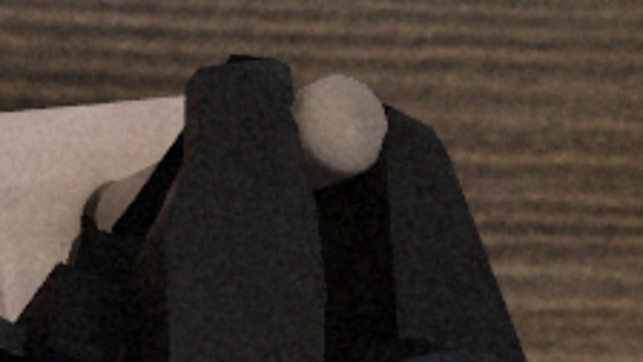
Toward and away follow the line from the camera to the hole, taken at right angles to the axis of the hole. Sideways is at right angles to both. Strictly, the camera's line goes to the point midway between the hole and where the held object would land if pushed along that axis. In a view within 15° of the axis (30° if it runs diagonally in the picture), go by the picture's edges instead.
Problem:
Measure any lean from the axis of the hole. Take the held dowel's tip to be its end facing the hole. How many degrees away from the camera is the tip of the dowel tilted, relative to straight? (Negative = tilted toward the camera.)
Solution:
3°
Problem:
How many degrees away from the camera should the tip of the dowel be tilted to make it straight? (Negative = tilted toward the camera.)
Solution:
-3°
